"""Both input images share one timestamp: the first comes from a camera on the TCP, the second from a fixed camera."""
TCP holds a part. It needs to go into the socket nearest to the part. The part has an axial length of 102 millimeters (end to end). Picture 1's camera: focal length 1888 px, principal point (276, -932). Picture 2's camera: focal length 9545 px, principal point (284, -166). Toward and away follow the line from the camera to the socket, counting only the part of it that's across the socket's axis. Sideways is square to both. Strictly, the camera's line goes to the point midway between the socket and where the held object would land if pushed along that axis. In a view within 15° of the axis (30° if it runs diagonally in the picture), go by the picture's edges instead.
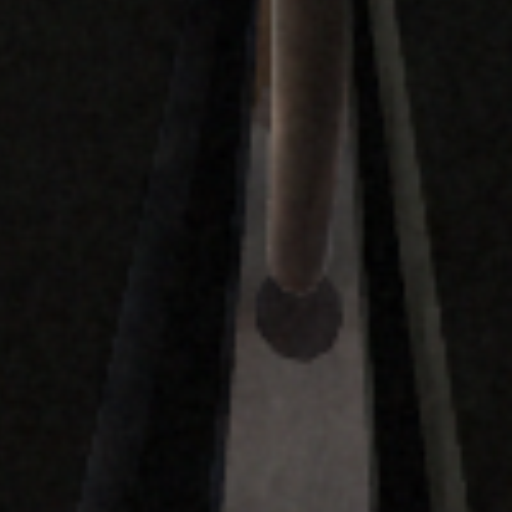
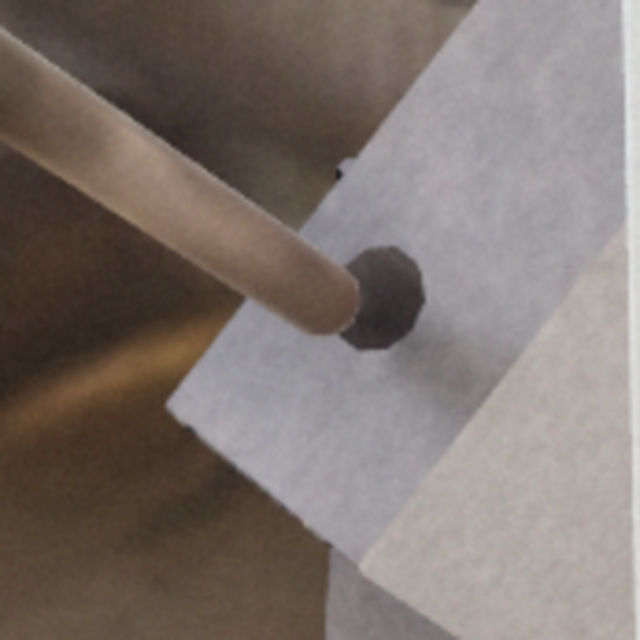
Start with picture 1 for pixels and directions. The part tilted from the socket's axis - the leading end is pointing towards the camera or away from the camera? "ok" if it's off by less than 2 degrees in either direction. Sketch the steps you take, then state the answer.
If it were straight, the part would be seen about 22° from end-on
It's seen about 23° from end-on
Its back end leans 23 - 22 = 1° away from the camera, so its leading end points towards the camera
=> ok

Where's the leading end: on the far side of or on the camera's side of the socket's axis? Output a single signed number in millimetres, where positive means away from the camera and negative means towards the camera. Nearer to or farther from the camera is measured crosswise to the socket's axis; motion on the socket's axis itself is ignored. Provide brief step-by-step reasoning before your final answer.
Picture 1: leading end at (298, 272), socket at (298, 312)
Picture 2: leading end at (341, 311), socket at (376, 299)
Let g be the gap along the axis, d the offset away from picture 1's camera, and s the offset to the right in picture 1
s ≈ 0.2 mm
In picture 1 it looks 2.7 mm out along the axis: 0.36 g + 0.93 d = 2.7
In picture 2 it looks 1.3 mm out along the axis: 0.6 g - 0.16 d + 0.78 s = 1.3
Solving: g = 2.4 mm, d = 2.0 mm
=> 2.0
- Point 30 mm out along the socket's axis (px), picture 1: (290, 130)
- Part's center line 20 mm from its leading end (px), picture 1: (297, 147)
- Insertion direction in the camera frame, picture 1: [0.03, 0.82, 0.58]
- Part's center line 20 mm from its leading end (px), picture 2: (172, 201)
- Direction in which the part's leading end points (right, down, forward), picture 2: [0.52, 0.37, 0.77]
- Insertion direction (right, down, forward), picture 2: [0.50, 0.39, 0.77]
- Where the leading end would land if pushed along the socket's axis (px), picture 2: (361, 325)
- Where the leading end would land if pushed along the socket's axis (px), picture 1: (299, 286)
